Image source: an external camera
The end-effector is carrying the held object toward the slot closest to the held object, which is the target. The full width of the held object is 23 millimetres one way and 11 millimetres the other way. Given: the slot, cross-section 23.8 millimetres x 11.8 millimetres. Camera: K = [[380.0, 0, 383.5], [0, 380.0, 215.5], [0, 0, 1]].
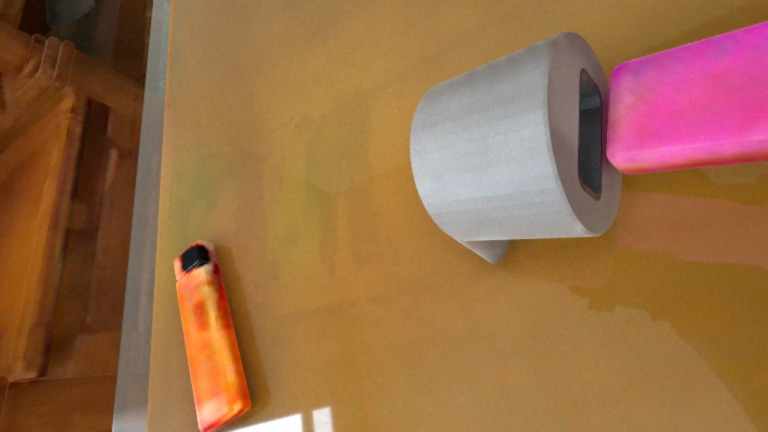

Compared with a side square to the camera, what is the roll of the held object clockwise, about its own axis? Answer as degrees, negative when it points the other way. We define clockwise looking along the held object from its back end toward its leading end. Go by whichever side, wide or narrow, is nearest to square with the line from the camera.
27
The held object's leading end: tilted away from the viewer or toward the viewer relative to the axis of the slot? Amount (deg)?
away, 1°
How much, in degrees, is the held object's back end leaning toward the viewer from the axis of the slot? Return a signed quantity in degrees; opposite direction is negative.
1
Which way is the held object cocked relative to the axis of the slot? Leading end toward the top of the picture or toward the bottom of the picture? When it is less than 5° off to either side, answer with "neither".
neither
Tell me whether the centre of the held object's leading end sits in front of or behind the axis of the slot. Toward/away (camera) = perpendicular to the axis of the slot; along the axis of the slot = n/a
behind
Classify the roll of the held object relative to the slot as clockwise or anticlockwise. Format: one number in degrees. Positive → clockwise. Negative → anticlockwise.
-1
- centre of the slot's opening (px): (590, 134)
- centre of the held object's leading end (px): (612, 121)
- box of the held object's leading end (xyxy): [602, 63, 622, 177]
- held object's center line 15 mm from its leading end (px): (702, 104)
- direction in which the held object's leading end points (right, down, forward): [-0.68, 0.03, 0.73]
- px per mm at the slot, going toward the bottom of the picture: 4.9
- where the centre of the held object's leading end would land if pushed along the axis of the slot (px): (603, 123)
